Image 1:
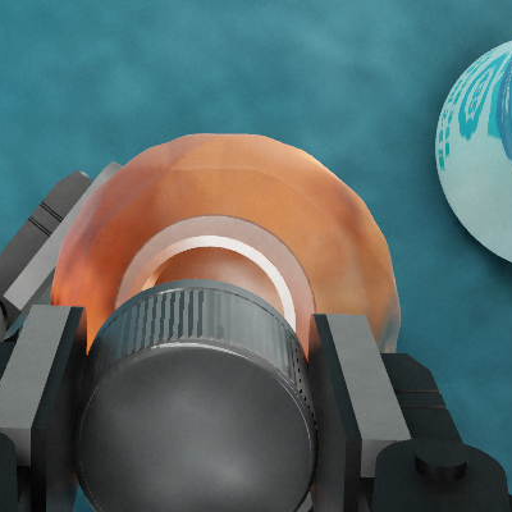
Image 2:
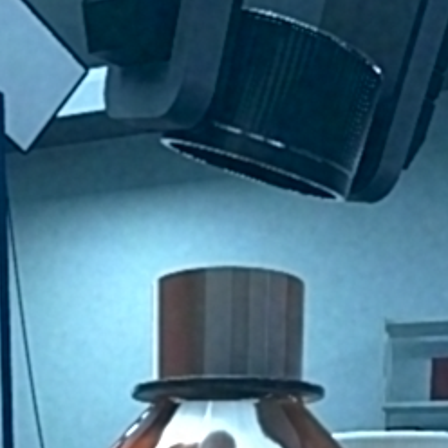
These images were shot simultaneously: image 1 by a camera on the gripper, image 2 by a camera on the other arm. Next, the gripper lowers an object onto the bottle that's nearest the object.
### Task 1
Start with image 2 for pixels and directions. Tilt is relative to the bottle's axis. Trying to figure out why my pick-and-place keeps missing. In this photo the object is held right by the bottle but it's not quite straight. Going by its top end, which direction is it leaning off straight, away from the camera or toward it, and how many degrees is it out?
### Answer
Toward the camera, 16°

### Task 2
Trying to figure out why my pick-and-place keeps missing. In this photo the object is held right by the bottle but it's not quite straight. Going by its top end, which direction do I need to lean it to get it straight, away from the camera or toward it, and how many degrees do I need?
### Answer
Away from the camera, 16°

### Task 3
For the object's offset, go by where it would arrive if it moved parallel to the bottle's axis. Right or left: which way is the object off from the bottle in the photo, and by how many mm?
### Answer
Right, 3.7 mm

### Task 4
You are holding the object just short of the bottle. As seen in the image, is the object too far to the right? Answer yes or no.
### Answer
Yes

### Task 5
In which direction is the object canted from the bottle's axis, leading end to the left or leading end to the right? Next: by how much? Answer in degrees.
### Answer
left, 16 degrees

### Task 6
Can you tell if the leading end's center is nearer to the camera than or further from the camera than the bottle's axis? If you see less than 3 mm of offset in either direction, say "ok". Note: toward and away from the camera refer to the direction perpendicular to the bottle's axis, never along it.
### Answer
nearer
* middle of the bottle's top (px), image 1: (209, 322)
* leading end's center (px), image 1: (196, 383)
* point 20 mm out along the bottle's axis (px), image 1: (202, 332)
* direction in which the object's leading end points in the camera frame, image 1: [0.02, -0.21, 0.98]
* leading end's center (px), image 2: (253, 171)
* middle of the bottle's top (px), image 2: (228, 287)
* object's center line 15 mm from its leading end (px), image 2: (284, 60)
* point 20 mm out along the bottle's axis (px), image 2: (230, 157)
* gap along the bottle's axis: 15.6 mm
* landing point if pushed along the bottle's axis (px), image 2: (251, 277)
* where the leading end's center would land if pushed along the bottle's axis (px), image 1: (202, 371)
